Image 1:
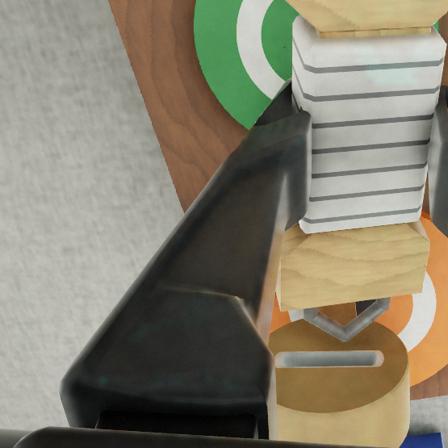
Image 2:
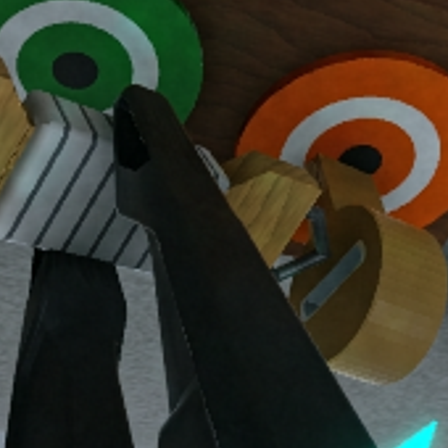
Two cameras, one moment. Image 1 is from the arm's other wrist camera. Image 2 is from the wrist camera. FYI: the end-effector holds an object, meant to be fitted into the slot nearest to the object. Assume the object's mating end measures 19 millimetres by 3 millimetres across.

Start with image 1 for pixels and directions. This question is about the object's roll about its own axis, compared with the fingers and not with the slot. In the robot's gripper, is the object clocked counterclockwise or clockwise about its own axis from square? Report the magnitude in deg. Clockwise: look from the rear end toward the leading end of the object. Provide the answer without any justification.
16° counterclockwise
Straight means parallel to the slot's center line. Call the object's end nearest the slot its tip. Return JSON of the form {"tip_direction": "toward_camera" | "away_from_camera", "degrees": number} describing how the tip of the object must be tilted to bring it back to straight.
{"tip_direction": "toward_camera", "degrees": 13}
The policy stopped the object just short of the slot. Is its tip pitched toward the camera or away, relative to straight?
Its tip is pitched away from the camera.
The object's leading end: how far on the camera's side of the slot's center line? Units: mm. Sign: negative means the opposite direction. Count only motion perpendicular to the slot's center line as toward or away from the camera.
-3.7
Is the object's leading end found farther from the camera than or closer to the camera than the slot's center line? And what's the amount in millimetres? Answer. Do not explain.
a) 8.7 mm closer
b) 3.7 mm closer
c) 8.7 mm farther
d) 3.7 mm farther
d
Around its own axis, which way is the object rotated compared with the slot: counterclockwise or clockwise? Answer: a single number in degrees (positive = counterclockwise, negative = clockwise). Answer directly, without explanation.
16
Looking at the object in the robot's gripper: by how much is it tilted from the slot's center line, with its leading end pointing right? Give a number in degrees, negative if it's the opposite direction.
-5
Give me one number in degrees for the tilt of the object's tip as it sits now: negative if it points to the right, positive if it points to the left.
+5°
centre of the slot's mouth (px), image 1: [328, 359]
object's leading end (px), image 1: [344, 339]
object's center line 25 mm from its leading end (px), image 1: [351, 255]
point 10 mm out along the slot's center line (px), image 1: [326, 321]
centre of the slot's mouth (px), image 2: [331, 281]
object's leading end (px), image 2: [329, 254]
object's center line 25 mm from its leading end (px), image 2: [239, 228]
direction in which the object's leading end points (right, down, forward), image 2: [0.74, 0.30, 0.60]
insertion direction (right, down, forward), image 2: [0.84, 0.36, 0.40]
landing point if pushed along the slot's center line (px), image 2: [337, 257]
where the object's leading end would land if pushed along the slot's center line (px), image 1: [345, 347]
